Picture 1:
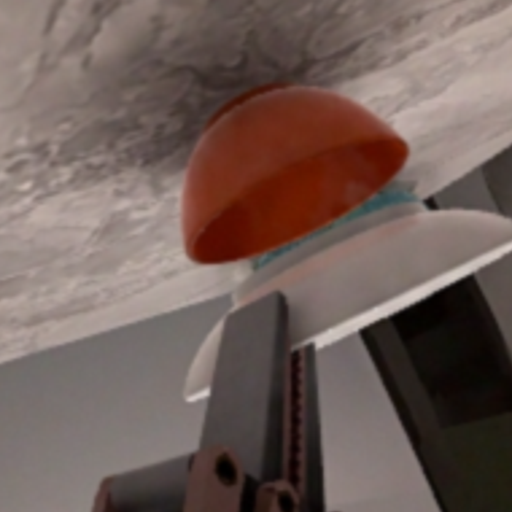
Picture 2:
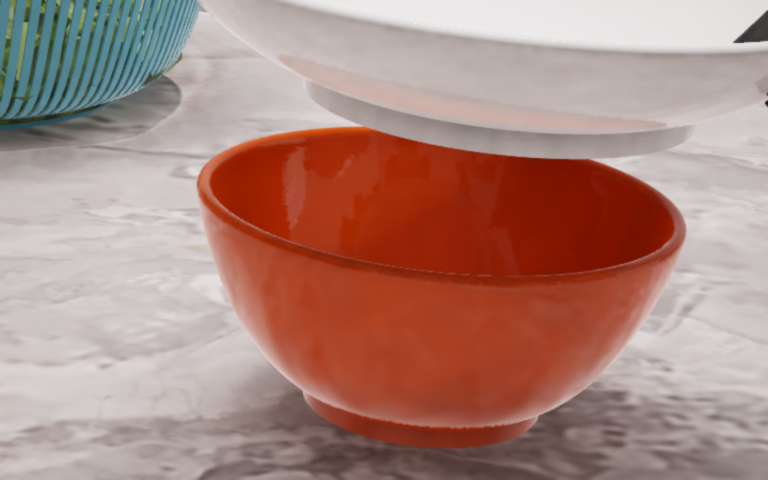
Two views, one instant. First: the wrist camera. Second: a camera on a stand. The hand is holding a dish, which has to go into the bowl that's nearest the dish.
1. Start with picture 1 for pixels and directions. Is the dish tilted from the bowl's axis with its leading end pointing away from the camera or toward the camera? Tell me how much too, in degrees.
0 degrees
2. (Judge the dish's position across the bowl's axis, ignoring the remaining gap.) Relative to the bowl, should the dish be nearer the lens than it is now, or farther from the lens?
Farther
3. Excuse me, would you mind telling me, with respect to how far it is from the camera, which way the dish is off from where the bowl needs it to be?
Too near the camera
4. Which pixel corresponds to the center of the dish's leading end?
(328, 254)
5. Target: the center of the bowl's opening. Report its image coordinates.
(301, 208)
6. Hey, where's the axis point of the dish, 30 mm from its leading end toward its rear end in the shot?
(360, 319)
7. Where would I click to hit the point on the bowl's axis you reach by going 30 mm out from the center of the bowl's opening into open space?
(329, 265)
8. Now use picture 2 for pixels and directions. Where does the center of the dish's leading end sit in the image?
(499, 101)
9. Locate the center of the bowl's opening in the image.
(442, 194)
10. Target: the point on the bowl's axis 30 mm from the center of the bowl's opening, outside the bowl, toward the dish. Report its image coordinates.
(455, 70)
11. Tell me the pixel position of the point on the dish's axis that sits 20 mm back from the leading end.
(509, 12)
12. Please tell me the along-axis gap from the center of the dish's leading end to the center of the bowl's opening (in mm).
28.7 mm
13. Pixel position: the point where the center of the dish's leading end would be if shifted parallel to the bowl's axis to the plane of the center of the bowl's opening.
(485, 223)
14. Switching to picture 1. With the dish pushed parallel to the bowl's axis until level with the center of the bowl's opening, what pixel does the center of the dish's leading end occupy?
(299, 194)
